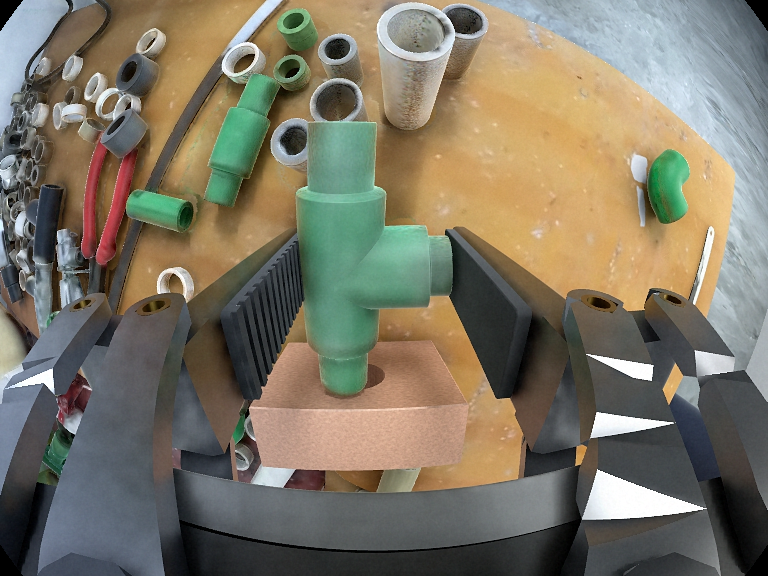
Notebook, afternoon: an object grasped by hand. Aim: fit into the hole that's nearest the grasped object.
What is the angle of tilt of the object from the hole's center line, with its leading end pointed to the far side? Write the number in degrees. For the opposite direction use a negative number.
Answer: 19.6
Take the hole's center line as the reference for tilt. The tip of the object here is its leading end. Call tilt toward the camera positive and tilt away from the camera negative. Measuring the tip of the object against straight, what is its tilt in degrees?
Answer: -19.6°
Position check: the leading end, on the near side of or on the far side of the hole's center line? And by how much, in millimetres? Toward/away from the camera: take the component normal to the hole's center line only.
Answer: 14.9 mm to the near side
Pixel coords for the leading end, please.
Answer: (343, 379)
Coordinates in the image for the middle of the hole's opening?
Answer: (353, 375)
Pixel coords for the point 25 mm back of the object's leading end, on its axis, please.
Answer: (341, 334)
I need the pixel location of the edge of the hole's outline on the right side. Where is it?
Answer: (384, 373)
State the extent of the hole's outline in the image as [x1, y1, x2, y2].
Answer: [322, 362, 385, 390]
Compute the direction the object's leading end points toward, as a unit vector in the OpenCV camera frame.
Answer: [-0.04, 0.86, 0.50]
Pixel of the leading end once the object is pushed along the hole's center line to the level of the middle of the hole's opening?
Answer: (344, 390)
